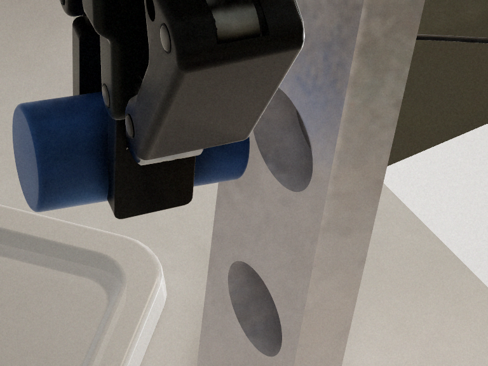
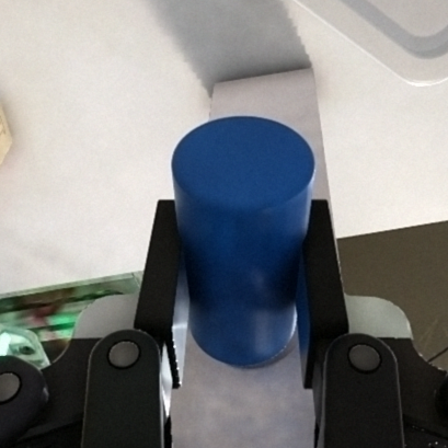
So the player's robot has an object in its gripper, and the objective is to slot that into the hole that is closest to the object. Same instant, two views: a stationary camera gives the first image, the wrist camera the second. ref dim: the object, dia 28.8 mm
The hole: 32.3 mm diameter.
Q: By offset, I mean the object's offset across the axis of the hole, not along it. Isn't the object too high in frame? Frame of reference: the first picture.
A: Yes
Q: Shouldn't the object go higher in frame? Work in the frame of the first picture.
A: No
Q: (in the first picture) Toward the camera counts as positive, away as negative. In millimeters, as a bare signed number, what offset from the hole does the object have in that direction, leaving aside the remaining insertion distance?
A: 8.9
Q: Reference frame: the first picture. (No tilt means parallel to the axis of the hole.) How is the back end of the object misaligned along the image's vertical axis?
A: Tilted up
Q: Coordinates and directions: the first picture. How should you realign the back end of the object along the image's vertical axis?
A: Tilt it down
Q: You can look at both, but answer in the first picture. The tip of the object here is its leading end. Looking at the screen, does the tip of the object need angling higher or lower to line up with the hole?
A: Higher
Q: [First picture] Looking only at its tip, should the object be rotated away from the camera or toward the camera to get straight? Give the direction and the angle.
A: Away from the camera, 5.1°
